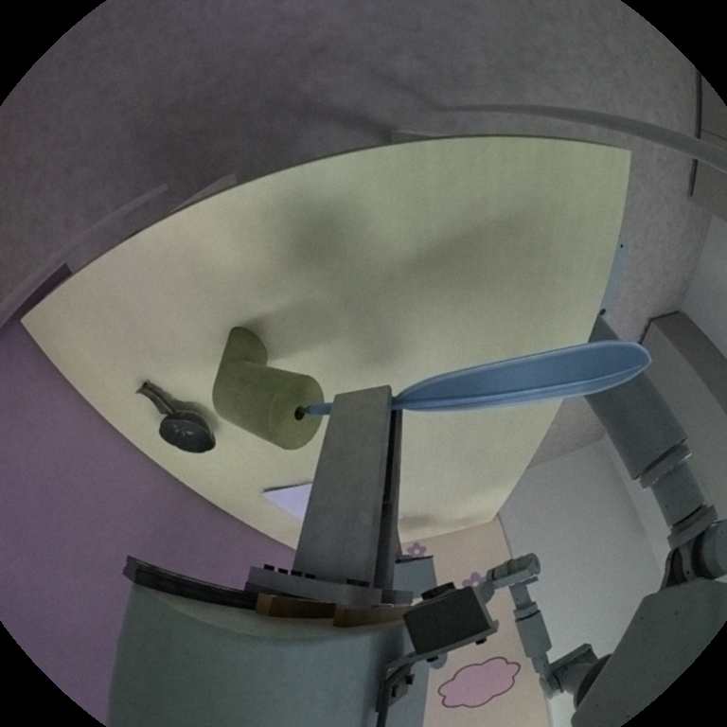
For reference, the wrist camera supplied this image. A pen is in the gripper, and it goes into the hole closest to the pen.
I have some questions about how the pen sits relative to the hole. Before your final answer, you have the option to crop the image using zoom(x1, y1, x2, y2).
zoom(250, 350, 350, 450)
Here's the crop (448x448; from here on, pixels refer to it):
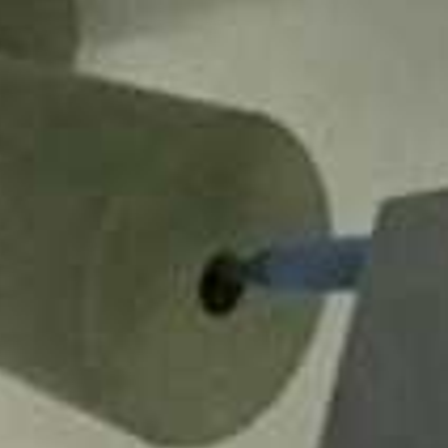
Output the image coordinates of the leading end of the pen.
(223, 273)
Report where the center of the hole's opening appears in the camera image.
(222, 284)
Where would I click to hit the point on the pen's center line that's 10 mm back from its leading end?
(284, 268)
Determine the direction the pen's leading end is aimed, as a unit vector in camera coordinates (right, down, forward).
[-0.88, 0.15, 0.45]
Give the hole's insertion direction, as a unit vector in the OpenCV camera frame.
[-0.84, -0.13, 0.53]
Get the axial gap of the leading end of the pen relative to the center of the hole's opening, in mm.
1.4 mm
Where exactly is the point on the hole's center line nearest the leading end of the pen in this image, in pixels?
(230, 287)
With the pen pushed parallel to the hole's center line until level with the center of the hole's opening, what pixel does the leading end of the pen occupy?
(215, 270)
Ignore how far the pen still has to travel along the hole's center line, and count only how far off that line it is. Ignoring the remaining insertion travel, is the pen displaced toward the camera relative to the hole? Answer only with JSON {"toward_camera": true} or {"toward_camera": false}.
{"toward_camera": true}
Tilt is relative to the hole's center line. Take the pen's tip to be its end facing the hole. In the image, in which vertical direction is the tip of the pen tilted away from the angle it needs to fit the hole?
Down
